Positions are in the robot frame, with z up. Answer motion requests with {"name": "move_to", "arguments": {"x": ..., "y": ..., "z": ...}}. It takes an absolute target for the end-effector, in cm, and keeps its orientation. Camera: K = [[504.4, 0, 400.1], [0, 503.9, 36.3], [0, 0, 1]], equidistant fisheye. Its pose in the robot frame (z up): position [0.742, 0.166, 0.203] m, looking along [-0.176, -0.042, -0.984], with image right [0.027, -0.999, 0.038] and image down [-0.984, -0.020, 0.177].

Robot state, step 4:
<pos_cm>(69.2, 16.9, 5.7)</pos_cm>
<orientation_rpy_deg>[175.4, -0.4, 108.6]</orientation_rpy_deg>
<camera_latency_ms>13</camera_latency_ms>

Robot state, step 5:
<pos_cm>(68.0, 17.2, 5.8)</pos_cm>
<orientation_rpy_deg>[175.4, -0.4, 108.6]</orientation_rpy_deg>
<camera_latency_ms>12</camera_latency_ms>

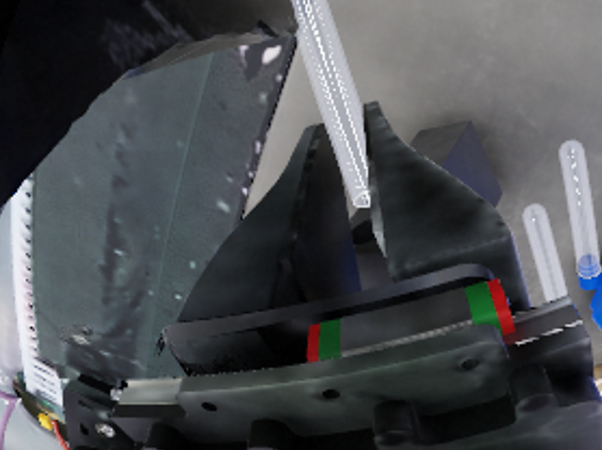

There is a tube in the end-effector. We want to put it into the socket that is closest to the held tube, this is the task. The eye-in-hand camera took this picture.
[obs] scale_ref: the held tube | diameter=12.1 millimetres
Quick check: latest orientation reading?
[175.4, -0.4, 108.6]
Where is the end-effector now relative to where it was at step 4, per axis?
(-1.2, 0.3, 0.1)
